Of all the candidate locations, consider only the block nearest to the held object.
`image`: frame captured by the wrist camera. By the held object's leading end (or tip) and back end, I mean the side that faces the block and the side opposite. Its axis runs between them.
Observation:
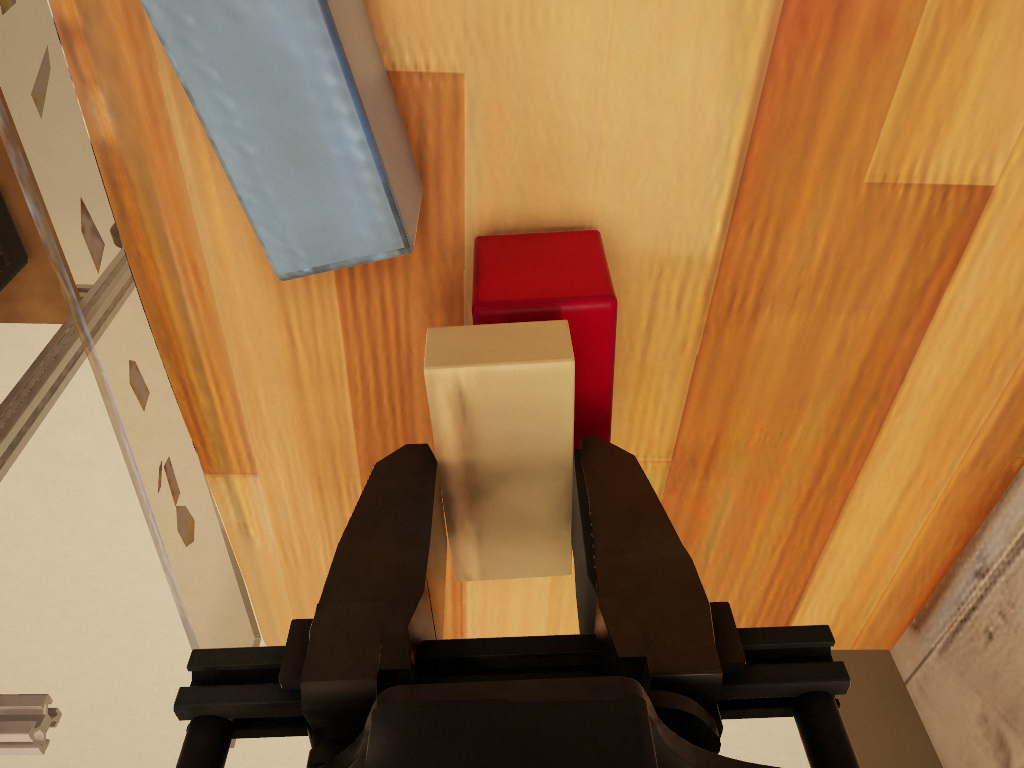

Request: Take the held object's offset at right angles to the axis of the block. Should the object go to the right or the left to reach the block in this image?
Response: The right

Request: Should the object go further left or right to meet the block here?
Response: right

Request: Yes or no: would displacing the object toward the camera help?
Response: No

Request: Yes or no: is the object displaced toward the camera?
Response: Yes
